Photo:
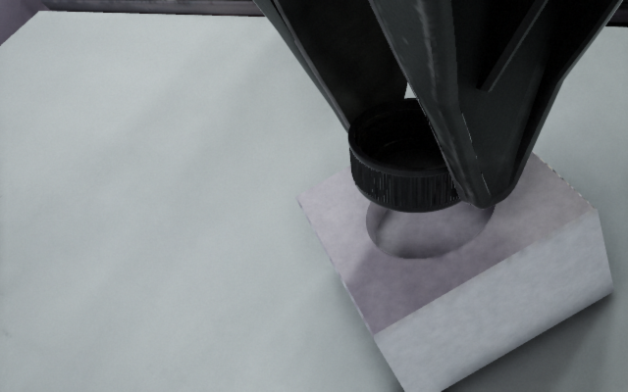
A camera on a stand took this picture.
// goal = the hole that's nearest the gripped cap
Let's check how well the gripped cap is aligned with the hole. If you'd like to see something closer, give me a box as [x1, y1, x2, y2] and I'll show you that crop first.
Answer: [310, 50, 560, 300]
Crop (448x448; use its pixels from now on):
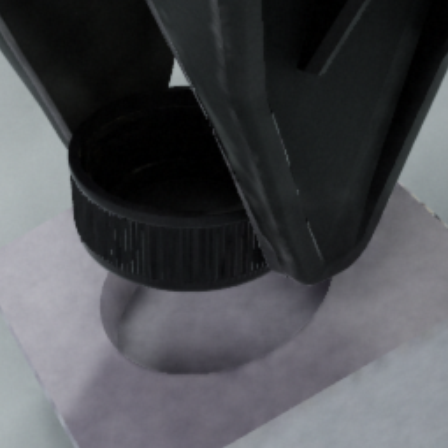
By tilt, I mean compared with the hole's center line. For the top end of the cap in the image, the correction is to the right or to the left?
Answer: left
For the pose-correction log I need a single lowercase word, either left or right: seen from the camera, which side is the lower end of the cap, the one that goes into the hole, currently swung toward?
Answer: left
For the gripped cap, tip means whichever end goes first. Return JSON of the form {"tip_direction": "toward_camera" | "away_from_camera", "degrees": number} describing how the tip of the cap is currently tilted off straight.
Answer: {"tip_direction": "toward_camera", "degrees": 3.8}
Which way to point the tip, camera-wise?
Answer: Away from the camera.
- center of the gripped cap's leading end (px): [189, 227]
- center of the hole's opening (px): [213, 279]
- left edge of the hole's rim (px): [102, 325]
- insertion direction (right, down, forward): [0.38, 0.67, 0.64]
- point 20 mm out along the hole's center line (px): [168, 174]
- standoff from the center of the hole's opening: 10.4 mm
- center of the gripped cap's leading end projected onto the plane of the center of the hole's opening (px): [212, 280]
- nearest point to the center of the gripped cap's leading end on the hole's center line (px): [190, 226]
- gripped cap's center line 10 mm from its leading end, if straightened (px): [166, 172]
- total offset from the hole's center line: 0.2 mm
